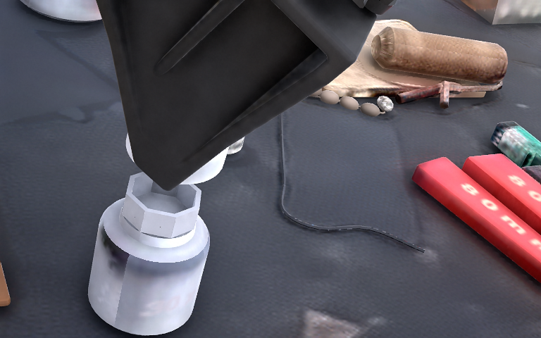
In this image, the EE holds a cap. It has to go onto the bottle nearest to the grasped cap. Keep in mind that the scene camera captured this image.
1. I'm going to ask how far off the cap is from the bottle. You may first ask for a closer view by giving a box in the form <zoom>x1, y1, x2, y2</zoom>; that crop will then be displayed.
<zoom>60, 100, 220, 260</zoom>
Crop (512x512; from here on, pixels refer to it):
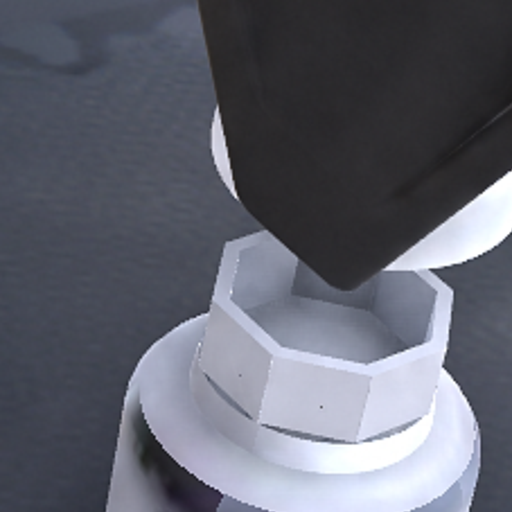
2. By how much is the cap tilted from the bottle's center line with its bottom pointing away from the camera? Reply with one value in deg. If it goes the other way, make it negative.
6
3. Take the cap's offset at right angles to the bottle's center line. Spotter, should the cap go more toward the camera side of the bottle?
Yes
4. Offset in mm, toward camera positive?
-2.2 mm
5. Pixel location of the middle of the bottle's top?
(335, 294)
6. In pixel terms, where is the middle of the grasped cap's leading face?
(367, 173)
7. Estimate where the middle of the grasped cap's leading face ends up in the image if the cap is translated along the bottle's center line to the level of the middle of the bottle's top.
(342, 281)
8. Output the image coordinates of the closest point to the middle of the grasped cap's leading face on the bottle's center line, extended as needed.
(361, 187)
